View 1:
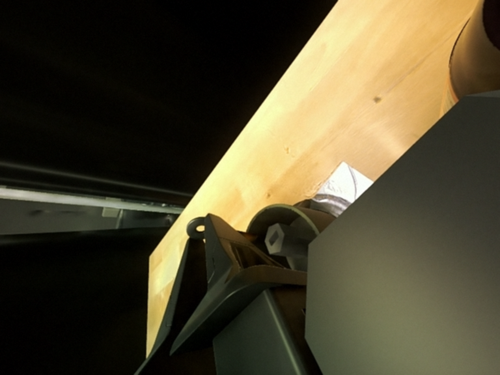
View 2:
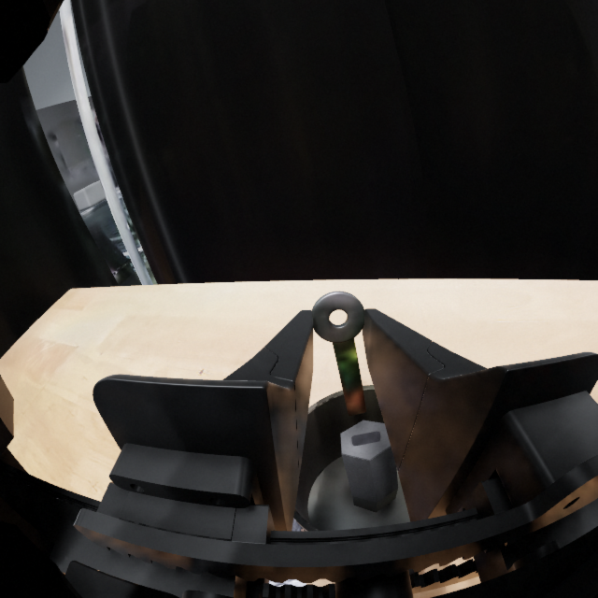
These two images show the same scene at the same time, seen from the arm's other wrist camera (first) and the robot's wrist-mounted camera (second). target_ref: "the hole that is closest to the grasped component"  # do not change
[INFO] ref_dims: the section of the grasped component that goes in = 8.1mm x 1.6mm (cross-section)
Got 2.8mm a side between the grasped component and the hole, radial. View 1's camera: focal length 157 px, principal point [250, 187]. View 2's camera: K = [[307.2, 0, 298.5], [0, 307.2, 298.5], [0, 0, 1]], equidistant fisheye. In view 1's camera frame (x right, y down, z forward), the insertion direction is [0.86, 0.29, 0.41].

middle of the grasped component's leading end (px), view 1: [256, 238]
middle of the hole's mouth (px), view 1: [273, 238]
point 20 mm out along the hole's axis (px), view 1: [254, 234]
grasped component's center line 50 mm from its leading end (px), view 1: [195, 227]
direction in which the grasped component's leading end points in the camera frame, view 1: [0.85, 0.29, 0.43]
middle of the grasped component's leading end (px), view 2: [357, 414]
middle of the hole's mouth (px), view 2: [366, 438]
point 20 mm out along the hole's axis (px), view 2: [360, 406]
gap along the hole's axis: 18 mm
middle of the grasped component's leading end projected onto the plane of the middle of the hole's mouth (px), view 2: [363, 443]
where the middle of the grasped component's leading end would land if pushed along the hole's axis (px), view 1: [273, 241]

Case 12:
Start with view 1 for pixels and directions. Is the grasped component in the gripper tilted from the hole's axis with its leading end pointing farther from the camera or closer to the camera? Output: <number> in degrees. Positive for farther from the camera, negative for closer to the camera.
1

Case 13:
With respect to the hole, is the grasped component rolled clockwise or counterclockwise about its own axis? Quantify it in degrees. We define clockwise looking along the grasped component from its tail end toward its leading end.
counterclockwise, 4 deg

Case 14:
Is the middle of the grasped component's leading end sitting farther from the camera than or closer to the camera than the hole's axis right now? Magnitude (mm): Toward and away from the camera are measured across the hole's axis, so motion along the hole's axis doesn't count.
closer, 1 mm

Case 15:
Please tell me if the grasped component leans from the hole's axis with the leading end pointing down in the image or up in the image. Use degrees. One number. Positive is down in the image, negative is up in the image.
0

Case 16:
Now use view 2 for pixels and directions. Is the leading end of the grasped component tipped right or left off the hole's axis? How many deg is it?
0 deg
